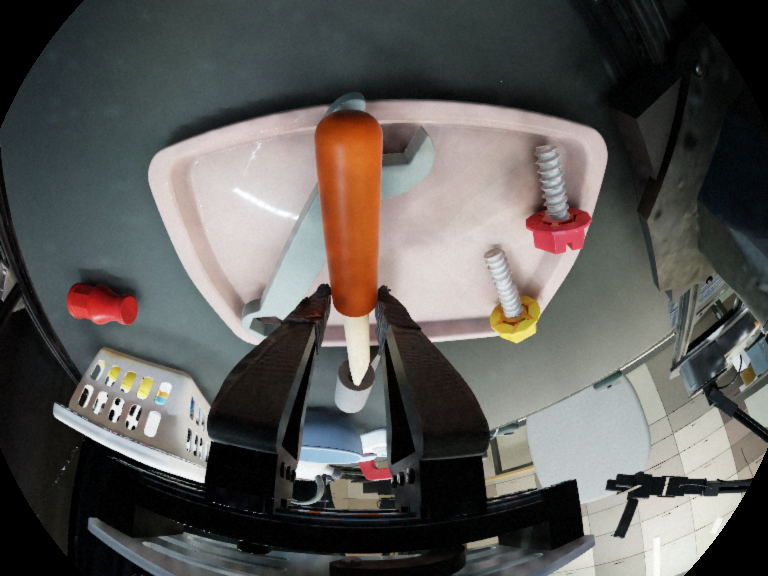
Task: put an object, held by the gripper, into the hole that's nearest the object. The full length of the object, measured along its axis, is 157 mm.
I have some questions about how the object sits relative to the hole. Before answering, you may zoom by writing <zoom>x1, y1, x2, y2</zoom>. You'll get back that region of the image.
<zoom>310, 320, 410, 420</zoom>
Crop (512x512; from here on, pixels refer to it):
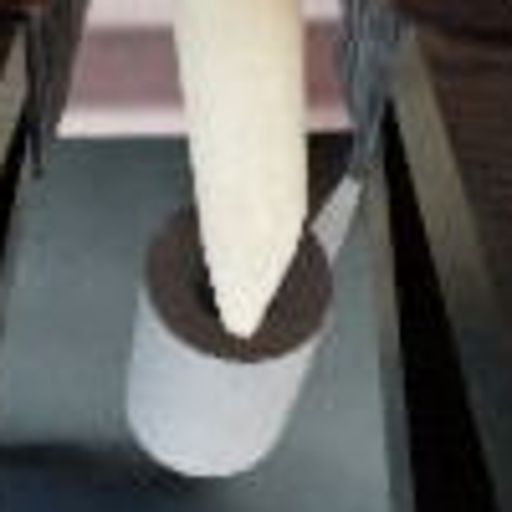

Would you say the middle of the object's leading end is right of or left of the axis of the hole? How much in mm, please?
3 mm right

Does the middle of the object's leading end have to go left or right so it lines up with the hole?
left

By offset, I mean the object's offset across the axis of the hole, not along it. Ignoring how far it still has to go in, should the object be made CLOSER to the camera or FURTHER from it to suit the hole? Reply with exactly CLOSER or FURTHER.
FURTHER

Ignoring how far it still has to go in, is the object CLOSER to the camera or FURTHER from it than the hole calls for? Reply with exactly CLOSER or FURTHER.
CLOSER

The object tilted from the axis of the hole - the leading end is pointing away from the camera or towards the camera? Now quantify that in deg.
3° away

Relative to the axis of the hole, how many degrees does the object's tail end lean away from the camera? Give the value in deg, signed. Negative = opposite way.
-3

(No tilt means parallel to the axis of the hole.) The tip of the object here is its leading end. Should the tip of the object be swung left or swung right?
It should be swung left.

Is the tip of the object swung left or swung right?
It's swung right.

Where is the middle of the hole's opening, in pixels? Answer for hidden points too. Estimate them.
(240, 277)

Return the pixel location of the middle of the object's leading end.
(259, 293)

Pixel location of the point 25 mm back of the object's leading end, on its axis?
(251, 200)

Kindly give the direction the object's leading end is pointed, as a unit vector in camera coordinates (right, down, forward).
[-0.04, 0.68, 0.73]

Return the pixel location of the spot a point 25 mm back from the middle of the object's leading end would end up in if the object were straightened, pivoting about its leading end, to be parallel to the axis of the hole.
(287, 200)

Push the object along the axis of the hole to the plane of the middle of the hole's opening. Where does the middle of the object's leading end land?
(255, 304)

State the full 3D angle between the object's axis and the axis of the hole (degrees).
9
